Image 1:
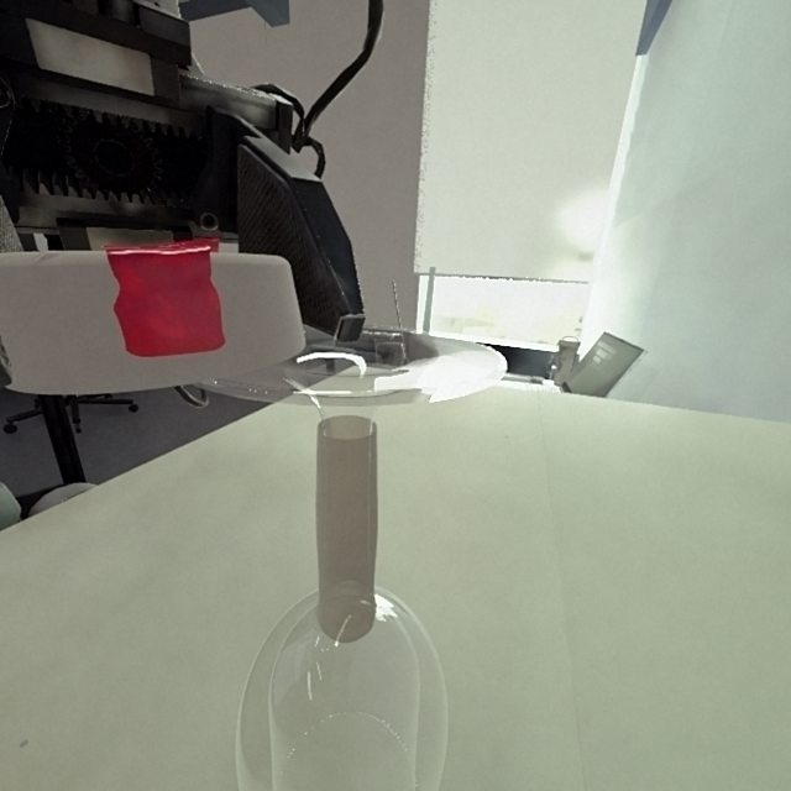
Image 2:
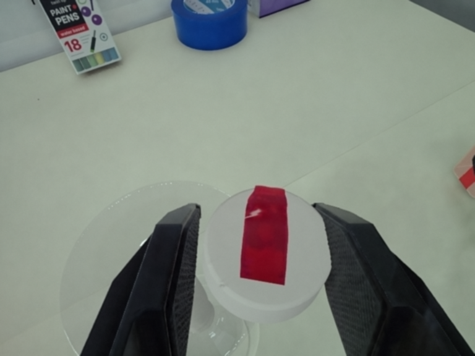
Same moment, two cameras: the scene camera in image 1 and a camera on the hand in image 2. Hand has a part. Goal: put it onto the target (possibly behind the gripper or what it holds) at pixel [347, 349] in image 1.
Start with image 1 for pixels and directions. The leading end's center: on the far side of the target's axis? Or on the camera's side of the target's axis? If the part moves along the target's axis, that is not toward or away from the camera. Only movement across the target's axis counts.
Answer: camera's side
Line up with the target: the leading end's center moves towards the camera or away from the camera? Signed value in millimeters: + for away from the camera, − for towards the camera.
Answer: 13
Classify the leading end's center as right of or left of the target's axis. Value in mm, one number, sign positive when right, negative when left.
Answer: -30
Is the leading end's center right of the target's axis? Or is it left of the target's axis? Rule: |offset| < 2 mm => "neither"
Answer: left
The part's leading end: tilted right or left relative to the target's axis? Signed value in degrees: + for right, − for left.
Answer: 4
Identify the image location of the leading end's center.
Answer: (179, 353)
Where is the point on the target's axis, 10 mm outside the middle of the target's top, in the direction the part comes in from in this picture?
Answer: (348, 304)
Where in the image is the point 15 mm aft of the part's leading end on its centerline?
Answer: (157, 255)
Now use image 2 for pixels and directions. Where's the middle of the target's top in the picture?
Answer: (165, 265)
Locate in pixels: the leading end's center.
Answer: (263, 257)
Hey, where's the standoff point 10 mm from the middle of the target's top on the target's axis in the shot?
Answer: (158, 253)
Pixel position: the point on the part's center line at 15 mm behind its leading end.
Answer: (268, 239)
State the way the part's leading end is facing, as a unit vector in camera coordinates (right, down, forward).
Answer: [-0.03, 0.56, 0.83]
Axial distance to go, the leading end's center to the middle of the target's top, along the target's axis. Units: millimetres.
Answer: 2 mm
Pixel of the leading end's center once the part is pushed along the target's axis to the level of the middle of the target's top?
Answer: (263, 260)
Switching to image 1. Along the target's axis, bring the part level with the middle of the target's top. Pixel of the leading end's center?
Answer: (181, 367)
